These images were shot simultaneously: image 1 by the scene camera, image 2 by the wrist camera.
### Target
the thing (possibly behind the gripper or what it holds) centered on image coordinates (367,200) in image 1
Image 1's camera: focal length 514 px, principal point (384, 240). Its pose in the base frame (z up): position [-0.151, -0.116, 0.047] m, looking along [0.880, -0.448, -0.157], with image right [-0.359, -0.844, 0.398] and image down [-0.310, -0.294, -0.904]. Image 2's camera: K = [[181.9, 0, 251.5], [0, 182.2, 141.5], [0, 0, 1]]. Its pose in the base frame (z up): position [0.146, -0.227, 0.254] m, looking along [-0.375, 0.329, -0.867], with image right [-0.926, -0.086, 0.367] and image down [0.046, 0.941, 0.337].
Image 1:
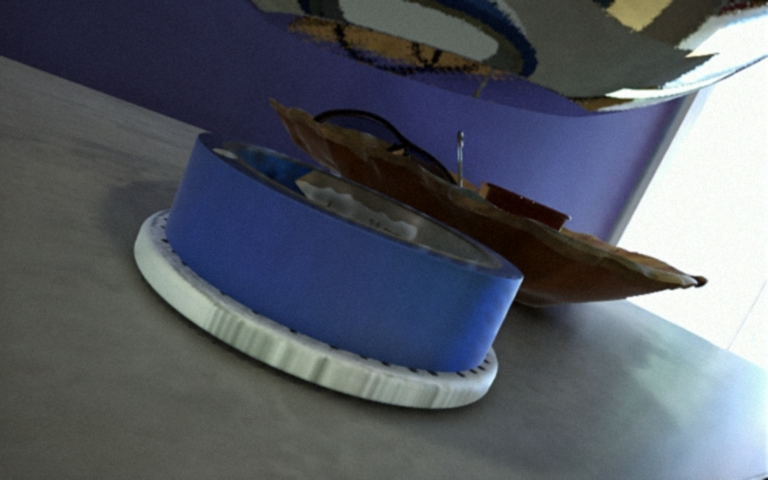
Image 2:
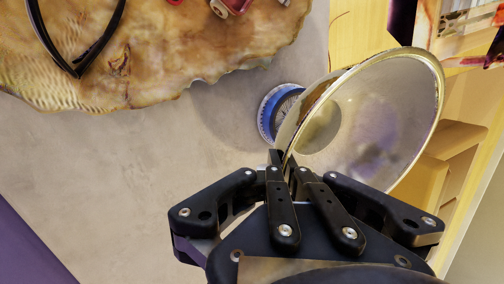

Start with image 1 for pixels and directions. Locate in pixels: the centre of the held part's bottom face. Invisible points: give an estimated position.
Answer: (424, 70)

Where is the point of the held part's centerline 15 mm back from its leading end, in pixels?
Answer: (442, 11)

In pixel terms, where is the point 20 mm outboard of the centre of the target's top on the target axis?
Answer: (396, 133)

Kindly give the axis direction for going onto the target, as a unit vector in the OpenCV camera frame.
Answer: [-0.40, 0.90, 0.16]

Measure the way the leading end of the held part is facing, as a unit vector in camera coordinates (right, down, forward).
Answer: [-0.28, 0.93, 0.23]

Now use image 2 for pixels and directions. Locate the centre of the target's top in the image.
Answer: (297, 120)

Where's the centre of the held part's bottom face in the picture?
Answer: (316, 128)

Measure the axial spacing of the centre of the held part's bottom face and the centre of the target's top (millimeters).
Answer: 37.4 mm

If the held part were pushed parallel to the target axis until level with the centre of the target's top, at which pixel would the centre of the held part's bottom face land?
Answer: (299, 121)

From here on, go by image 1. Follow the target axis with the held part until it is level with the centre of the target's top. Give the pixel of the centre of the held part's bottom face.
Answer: (368, 202)

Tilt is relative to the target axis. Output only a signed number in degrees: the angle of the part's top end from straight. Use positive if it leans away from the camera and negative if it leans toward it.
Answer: -4

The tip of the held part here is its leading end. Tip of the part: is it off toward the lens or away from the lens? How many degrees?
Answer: Away from the lens, 4°

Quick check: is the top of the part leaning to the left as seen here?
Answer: Yes.

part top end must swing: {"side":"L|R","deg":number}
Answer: {"side":"R","deg":7}

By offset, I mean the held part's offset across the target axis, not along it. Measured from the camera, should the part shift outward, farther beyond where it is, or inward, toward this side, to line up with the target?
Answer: Outward

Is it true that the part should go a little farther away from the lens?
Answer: Yes
